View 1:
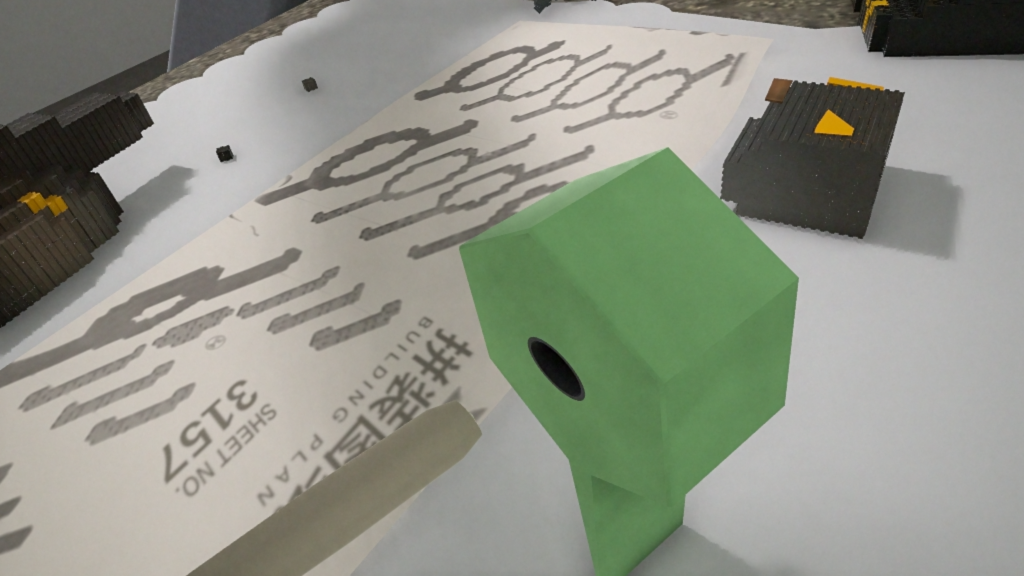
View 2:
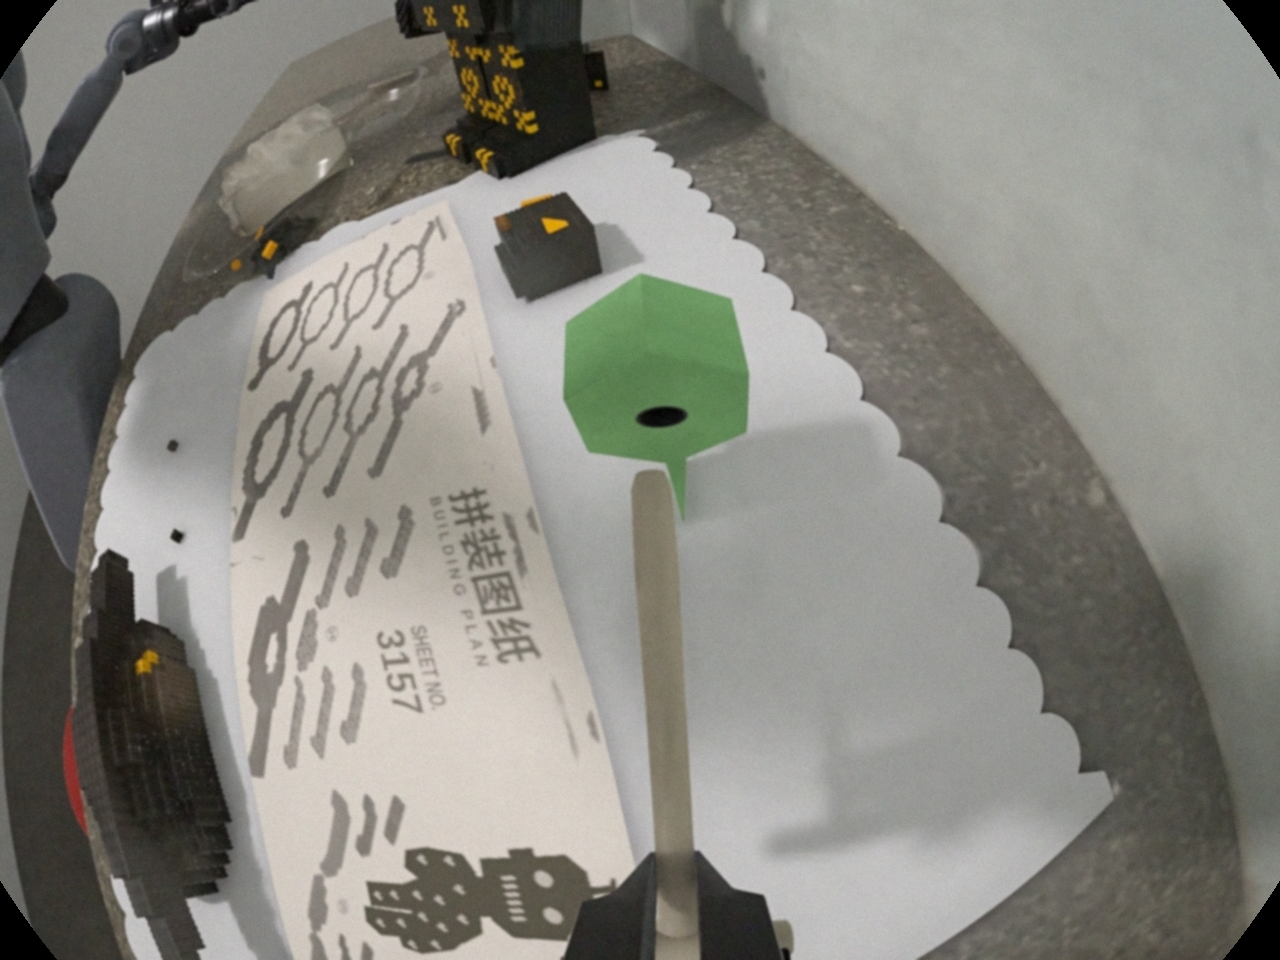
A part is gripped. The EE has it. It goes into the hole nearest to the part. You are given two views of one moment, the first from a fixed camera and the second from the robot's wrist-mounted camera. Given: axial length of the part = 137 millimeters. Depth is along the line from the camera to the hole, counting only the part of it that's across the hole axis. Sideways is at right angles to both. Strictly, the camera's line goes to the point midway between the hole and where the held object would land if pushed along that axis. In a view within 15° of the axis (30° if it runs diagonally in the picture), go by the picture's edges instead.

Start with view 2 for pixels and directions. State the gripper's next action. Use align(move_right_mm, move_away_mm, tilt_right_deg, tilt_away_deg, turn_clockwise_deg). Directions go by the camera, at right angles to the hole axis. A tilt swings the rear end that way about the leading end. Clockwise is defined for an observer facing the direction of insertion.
align(4.8, -3.6, 0, -1, 0)
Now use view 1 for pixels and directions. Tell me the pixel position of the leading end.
[472, 414]
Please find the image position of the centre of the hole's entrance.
[555, 368]
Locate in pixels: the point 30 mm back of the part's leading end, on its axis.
[320, 521]
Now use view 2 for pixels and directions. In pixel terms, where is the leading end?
[649, 471]
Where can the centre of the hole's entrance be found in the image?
[661, 417]
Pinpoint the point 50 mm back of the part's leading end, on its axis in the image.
[662, 647]
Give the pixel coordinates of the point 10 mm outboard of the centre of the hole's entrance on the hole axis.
[664, 446]
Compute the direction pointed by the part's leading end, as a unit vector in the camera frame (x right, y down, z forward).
[-0.05, -0.89, 0.45]
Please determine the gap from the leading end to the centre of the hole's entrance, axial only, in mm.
15.6 mm
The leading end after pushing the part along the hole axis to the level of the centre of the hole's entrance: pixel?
[646, 425]
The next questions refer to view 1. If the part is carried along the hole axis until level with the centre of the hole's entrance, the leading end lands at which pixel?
[540, 367]
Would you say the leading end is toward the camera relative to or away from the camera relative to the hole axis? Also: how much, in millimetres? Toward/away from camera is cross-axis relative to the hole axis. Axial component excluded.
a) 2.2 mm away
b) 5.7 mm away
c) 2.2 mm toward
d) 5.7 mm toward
b
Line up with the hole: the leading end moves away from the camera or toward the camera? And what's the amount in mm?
toward, 5.7 mm
